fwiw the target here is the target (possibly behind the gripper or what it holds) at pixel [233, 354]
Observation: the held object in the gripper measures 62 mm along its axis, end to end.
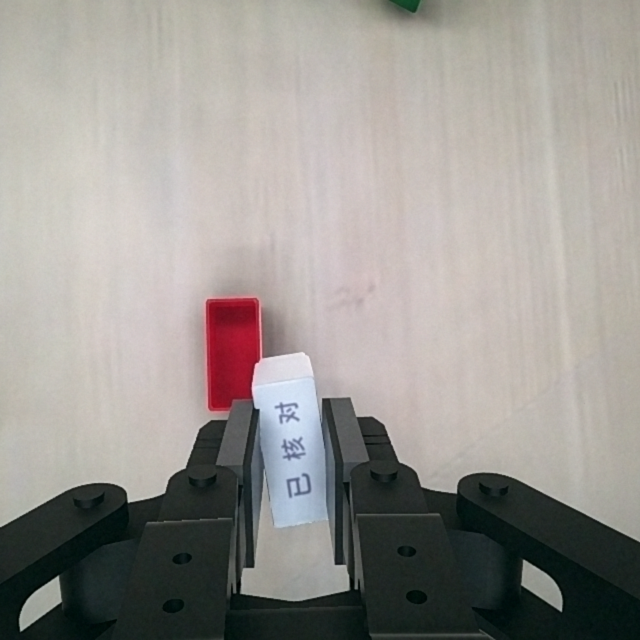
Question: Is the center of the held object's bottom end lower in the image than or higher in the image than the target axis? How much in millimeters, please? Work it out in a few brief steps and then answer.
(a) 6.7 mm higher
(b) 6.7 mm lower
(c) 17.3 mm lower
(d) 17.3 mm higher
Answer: Leading end at (290, 407), target at (233, 354)
Gap along the axis ≈ 3.9 mm
Pushed straight in, it lands at (289, 406)
Its miss has a component of 52.6 px down in the image
Scale that way ≈ 3.04 px/mm
Offset = 52.6 / 3.04 = 17.3 mm
Answer: c
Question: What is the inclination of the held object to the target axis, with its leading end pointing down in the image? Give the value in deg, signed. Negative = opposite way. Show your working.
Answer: Leading end at (290, 407)
50 mm back along its center line: (292, 441)
If it were straight, that would be at (293, 423)
The difference has a component of 17.8 px down in the image
At about 4.07 px/mm, that's 17.8 / 4.07 = 4.4 mm
Its back end leans asin(4.4 / 50) = 5° that way, so its leading end points up in the image
Answer: -5
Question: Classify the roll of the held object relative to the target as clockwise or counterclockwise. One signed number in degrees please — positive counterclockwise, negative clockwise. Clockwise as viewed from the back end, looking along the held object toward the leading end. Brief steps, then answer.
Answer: Across its leading end, its midline runs from (267, 411) to (312, 403)
Matched to the target, that would run from (266, 408) to (313, 406)
So it's rolled about 7° counterclockwise
Answer: 7
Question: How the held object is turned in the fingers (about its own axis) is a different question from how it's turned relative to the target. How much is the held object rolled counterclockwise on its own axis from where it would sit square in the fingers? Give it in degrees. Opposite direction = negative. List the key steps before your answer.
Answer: Across its leading end, its midline runs from (267, 411) to (312, 403)
Square in the fingers, that would run from (266, 408) to (313, 407)
So it's rolled about 8° counterclockwise
Answer: 8
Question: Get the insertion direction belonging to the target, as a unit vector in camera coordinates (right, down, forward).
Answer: [-0.06, 0.05, 1.00]
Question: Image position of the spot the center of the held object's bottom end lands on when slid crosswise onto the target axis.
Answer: (232, 354)
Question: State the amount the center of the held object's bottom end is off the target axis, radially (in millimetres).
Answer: 25.4
